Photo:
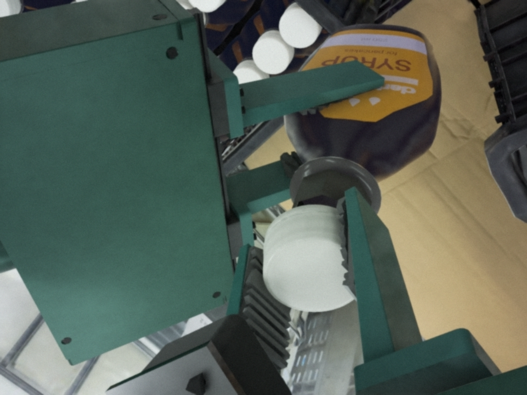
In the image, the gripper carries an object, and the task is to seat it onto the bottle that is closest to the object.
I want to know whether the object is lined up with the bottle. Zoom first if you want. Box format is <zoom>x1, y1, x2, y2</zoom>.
<zoom>240, 150, 410, 320</zoom>
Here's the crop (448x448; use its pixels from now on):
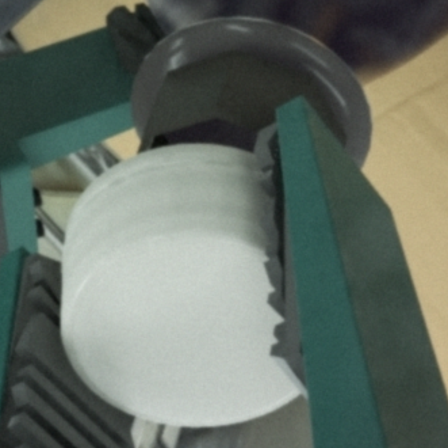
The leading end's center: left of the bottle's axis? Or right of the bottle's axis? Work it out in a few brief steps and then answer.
Leading end at [193, 243], bottle at [226, 193]
Gap along the axis ≈ 12.2 mm
Pushed straight on, it lands at [212, 187]
Its miss has a component of 15.4 px left
Scale that way ≈ 6.72 px/mm
Offset = 15.4 / 6.72 = 2.3 mm
So: left
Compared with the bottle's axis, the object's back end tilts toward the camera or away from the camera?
toward
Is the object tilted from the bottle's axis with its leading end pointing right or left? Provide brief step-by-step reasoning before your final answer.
Leading end at [193, 243]
10 mm back along its center line: [195, 292]
If it were straight, that would be at [176, 293]
The difference has a component of 17.6 px right
At about 7.33 px/mm, that's 17.6 / 7.33 = 2.4 mm
Its back end leans asin(2.4 / 10) = 14° that way, so its leading end points left
So: left
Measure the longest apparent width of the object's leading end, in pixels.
258 px
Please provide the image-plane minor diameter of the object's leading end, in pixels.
194 px
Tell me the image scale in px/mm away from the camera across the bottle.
4.8
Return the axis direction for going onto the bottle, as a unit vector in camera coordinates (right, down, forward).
[0.30, -0.62, 0.72]
